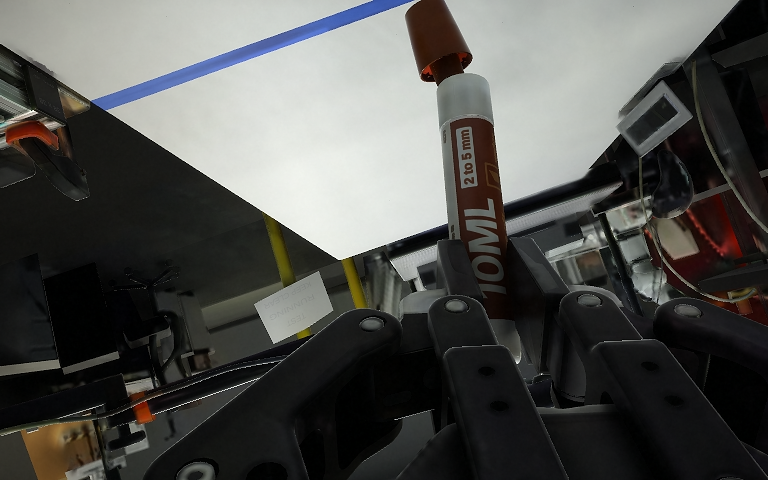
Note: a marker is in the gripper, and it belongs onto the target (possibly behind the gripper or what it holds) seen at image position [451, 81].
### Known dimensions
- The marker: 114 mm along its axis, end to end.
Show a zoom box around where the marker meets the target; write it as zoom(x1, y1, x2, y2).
zoom(410, 60, 580, 230)
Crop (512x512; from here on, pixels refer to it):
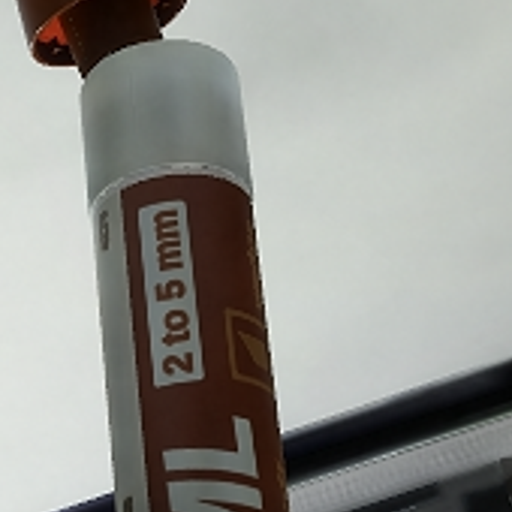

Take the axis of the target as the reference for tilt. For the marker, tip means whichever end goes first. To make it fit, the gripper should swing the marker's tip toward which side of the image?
Left

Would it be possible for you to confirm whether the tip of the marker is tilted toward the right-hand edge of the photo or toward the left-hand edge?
It is tilted toward the right-hand edge.

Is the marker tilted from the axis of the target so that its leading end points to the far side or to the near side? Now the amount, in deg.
15° to the far side

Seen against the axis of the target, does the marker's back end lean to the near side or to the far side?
near side
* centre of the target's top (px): [125, 65]
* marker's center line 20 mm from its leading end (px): [174, 243]
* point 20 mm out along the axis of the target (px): [185, 226]
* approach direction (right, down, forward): [-0.31, -0.93, 0.17]
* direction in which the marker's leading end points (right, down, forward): [-0.04, -0.93, 0.37]
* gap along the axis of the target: 3.9 mm
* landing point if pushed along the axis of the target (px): [146, 56]
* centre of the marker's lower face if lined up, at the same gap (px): [136, 97]
